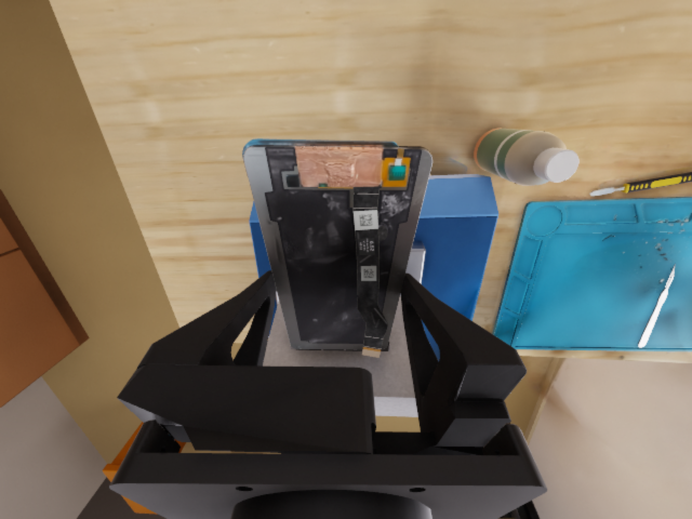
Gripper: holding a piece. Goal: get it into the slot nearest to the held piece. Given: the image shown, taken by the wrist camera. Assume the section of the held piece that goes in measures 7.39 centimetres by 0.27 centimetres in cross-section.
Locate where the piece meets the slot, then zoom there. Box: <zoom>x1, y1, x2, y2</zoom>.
<zoom>130, 70, 510, 450</zoom>
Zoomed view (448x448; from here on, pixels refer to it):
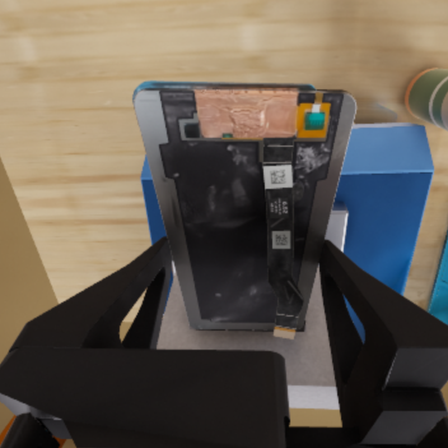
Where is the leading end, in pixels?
x=246, y=328
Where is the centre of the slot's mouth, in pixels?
x=246, y=325
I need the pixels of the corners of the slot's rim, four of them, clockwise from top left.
x=190, y=318, x=305, y=320, x=306, y=332, x=188, y=329
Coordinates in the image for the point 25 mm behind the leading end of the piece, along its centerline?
x=246, y=308
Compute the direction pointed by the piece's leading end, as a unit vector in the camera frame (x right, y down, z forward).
[-0.02, 0.71, 0.70]
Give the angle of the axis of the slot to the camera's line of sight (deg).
28.5
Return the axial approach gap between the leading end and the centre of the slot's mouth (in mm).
5
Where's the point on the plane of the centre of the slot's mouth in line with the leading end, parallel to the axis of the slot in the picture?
x=246, y=331
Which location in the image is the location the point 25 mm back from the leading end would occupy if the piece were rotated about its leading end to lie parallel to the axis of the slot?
x=243, y=308
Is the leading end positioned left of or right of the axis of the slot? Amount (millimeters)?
1 mm left
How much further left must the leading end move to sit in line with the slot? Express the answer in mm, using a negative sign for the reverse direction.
-1
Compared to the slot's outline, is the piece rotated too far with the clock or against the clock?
against
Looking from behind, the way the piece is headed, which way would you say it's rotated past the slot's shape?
Counterclockwise.
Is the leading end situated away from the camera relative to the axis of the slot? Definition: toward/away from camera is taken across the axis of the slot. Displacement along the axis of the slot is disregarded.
No
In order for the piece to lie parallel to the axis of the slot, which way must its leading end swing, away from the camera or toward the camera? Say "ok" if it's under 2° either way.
ok
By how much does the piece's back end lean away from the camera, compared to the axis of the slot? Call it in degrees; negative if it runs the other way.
-0.7
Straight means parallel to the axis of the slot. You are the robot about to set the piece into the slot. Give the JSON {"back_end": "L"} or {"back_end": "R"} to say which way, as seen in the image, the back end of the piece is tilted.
{"back_end": "R"}
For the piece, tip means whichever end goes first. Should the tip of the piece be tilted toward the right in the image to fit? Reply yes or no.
yes
